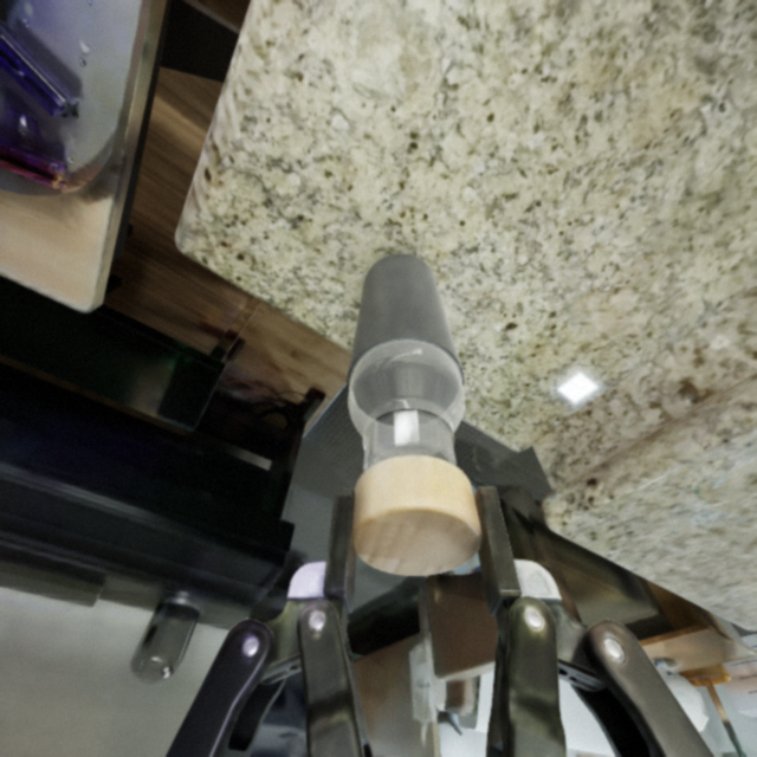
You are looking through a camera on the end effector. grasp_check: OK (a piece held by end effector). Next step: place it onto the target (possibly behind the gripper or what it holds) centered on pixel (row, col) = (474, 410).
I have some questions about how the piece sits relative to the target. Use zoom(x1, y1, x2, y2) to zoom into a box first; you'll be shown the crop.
zoom(300, 400, 480, 580)
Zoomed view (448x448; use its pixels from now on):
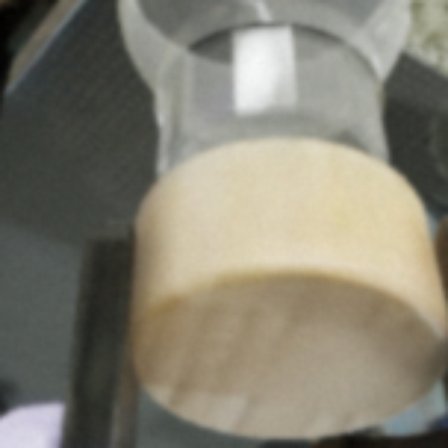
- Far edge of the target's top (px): (277, 254)
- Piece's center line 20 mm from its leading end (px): (286, 345)
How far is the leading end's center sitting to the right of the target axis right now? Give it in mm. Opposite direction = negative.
1
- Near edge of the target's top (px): (268, 103)
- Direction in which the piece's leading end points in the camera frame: [0.02, -0.58, 0.81]
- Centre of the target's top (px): (273, 185)
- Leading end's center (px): (278, 232)
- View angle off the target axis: 51.9 degrees
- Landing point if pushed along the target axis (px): (275, 176)
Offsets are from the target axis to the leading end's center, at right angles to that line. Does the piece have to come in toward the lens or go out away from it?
out
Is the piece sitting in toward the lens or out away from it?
in
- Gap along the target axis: 12 mm
